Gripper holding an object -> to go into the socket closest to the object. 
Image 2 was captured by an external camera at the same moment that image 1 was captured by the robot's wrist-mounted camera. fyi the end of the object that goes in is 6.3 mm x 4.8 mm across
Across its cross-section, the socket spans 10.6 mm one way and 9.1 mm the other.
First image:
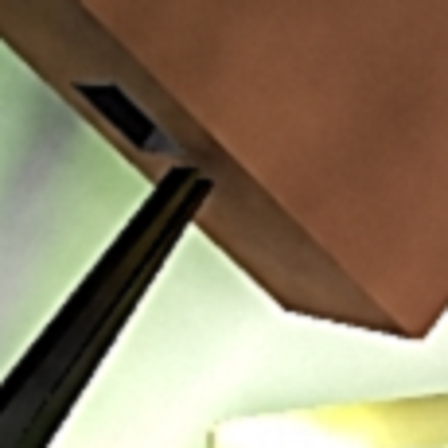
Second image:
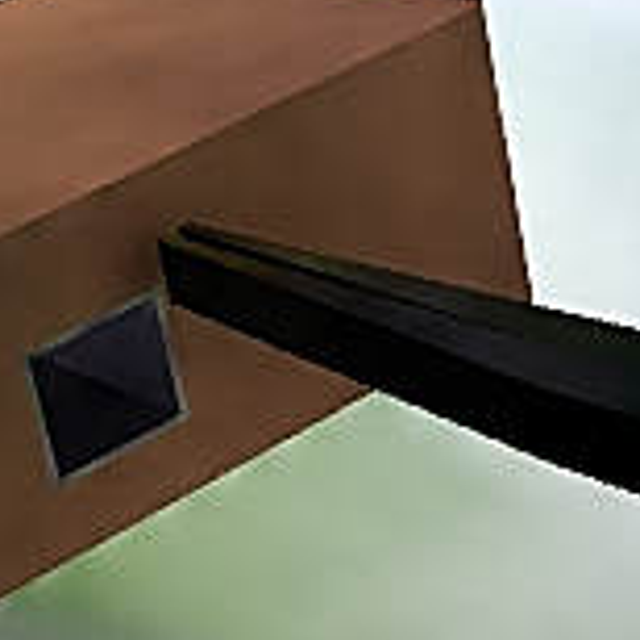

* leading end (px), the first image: [193, 174]
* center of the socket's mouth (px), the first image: [128, 118]
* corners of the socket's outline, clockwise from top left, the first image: [75, 87], [115, 84], [182, 151], [139, 149]
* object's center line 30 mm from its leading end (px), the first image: [25, 411]
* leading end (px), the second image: [178, 262]
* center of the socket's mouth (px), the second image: [106, 387]
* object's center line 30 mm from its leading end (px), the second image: [505, 367]
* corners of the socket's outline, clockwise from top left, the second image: [28, 360], [153, 296], [181, 414], [59, 480]
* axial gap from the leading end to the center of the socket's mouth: 1.6 mm
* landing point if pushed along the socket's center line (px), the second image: [164, 257]
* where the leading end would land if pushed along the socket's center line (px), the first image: [203, 161]
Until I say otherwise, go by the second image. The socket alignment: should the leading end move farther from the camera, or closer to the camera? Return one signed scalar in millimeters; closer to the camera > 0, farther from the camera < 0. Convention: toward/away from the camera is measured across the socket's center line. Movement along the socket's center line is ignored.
0.8
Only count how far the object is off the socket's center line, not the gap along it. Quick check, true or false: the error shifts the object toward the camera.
False
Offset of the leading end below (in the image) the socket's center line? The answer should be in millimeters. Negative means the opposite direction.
-9.6
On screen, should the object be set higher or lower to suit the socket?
lower
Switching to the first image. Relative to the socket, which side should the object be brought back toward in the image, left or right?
Left
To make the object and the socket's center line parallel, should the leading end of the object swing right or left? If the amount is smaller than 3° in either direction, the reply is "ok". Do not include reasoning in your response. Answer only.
ok
